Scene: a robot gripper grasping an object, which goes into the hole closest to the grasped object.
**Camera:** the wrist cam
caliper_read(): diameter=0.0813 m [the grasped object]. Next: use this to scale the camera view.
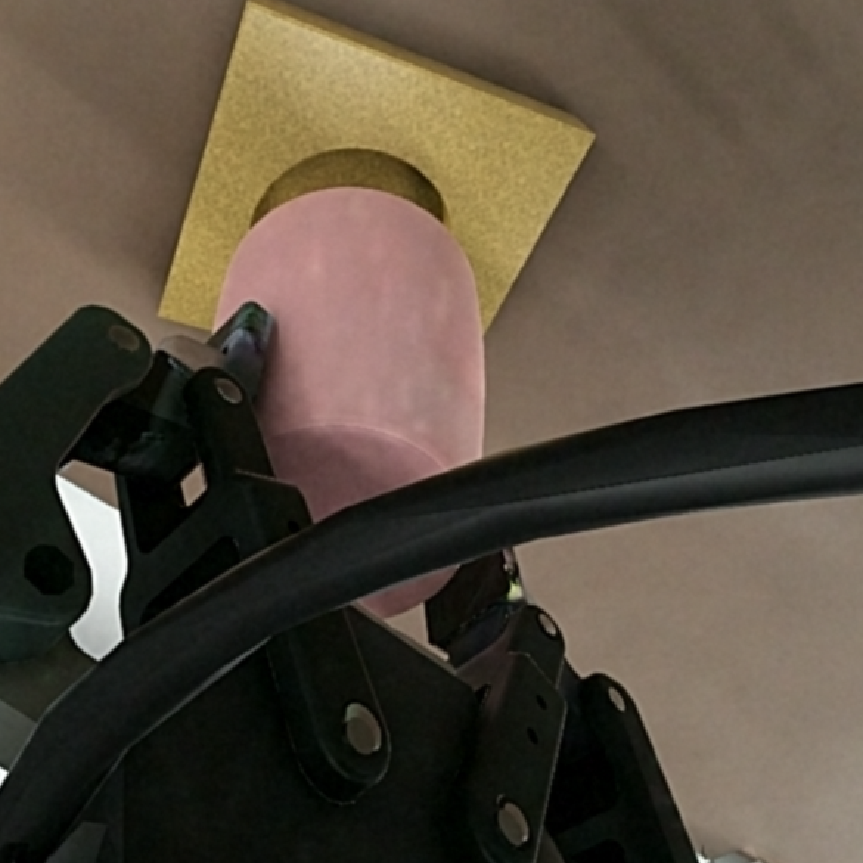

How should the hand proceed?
Tilt the object's rear end 4 degrees right and 6 degrees away from the camera, pivoting on its leading end. Shift the object 3.1 mm right and 11.2 mm away from the camera. Then push it straight in.
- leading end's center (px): (349, 310)
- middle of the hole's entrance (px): (350, 248)
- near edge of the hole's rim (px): (338, 148)
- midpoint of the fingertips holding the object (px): (352, 406)
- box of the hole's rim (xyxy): [247, 148, 452, 335]
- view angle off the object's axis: 25 degrees
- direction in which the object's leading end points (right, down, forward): [0.04, -0.46, 0.89]
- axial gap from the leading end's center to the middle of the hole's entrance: 67.6 mm
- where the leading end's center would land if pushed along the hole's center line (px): (339, 224)
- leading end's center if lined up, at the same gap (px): (362, 338)
